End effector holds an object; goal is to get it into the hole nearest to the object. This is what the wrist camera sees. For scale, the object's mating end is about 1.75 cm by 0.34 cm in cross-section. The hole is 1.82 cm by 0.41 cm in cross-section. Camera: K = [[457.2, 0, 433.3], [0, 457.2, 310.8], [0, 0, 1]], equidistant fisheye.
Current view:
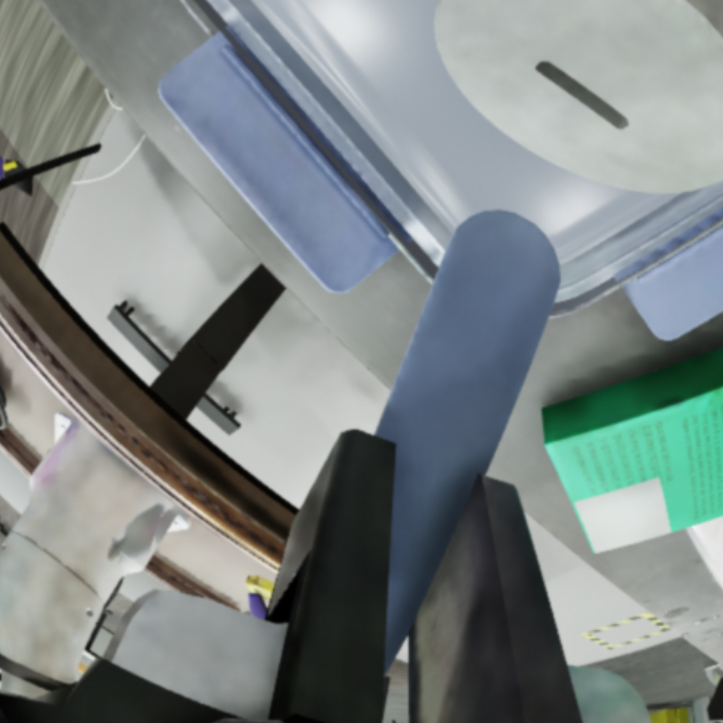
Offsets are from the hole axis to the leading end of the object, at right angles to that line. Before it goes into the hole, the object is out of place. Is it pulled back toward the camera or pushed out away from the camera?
Pushed out
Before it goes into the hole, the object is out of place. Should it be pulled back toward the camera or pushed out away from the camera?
Pulled back
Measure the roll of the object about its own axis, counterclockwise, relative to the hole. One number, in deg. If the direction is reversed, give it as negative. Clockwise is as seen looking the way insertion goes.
+1
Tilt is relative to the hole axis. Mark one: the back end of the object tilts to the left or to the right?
right
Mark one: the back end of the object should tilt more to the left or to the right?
left
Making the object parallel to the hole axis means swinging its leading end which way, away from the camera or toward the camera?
Toward
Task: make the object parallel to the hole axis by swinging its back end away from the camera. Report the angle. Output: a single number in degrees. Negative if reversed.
+9
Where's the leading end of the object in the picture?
(522, 219)
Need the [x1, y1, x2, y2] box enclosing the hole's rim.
[533, 58, 633, 130]
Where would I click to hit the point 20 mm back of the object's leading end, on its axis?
(475, 342)
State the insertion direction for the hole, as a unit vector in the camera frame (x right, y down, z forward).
[0.47, -0.88, 0.08]
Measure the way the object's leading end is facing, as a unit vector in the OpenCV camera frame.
[0.37, -0.90, 0.23]
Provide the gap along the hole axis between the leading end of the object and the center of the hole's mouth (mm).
24.3
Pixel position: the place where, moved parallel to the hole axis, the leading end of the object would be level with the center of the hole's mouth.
(580, 101)
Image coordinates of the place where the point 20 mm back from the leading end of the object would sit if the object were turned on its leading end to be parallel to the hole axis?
(460, 338)
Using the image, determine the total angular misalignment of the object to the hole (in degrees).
11
